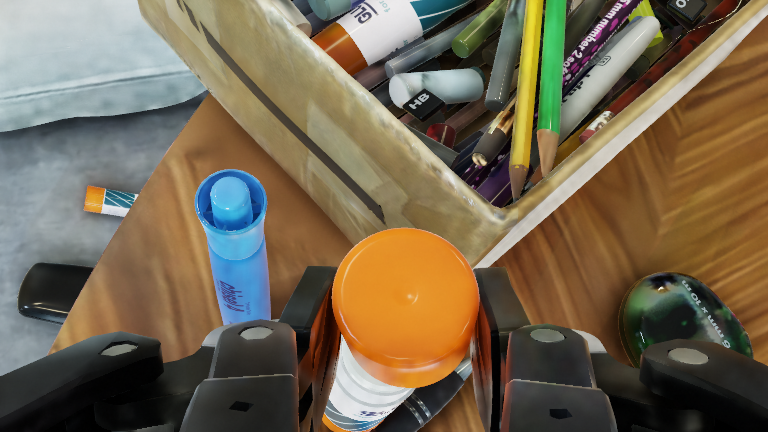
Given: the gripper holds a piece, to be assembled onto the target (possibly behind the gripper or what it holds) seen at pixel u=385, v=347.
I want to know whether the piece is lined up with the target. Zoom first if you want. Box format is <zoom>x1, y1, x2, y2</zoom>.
<zoom>290, 232, 490, 432</zoom>
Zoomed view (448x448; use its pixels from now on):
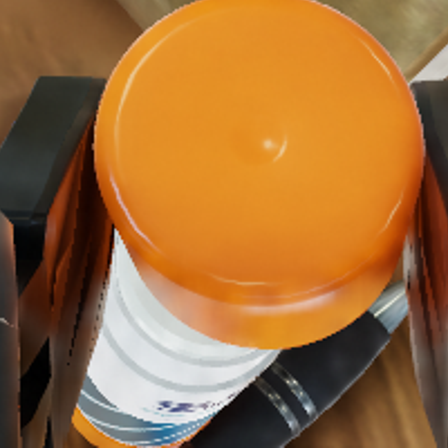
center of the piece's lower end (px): x=263, y=207
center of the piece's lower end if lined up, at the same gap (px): x=265, y=184
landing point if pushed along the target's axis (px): x=212, y=277
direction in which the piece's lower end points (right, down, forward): [0.03, 0.37, 0.93]
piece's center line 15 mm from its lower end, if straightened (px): x=294, y=165
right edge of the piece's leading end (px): x=406, y=206
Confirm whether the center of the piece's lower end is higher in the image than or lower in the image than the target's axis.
lower
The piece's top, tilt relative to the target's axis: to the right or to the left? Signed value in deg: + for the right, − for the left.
-10
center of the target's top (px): x=213, y=258
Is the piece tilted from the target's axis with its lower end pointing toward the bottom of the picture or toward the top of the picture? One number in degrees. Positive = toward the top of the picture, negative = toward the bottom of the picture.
1
